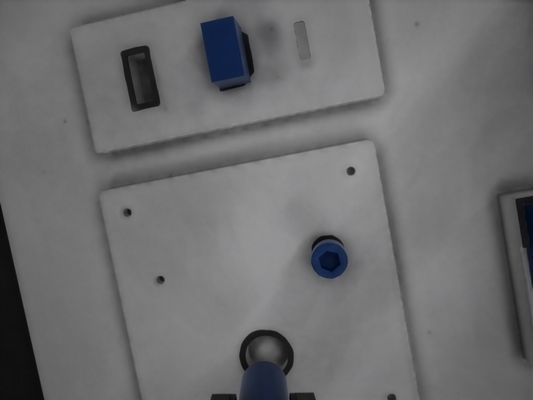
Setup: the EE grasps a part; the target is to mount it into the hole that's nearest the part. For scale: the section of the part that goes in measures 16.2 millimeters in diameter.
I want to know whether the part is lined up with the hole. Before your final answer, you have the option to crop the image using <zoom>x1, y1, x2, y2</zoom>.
<zoom>230, 290, 340, 400</zoom>
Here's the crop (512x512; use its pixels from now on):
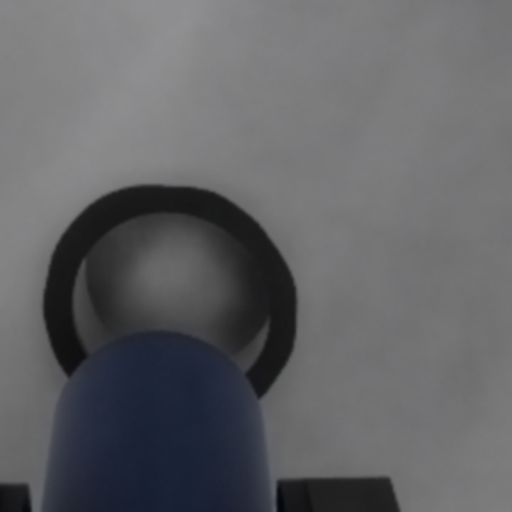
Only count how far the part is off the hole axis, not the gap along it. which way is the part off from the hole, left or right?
right
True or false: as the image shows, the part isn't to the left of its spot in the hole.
True
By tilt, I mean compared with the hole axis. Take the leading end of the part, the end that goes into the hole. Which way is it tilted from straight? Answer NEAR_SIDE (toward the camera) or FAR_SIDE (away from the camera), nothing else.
FAR_SIDE
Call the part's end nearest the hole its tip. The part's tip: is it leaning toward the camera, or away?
away
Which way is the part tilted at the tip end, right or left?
Left
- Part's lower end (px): x=158, y=435
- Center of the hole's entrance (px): x=170, y=309
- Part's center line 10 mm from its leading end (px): x=157, y=484
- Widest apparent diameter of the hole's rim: 201 px
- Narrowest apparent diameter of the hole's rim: 191 px
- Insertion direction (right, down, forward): [0.11, -0.09, 0.99]
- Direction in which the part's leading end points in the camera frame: [0.00, 0.00, 1.00]
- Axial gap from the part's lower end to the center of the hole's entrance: 24.7 mm
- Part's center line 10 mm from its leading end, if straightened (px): x=141, y=495
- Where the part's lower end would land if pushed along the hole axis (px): x=192, y=311
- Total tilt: 8 degrees
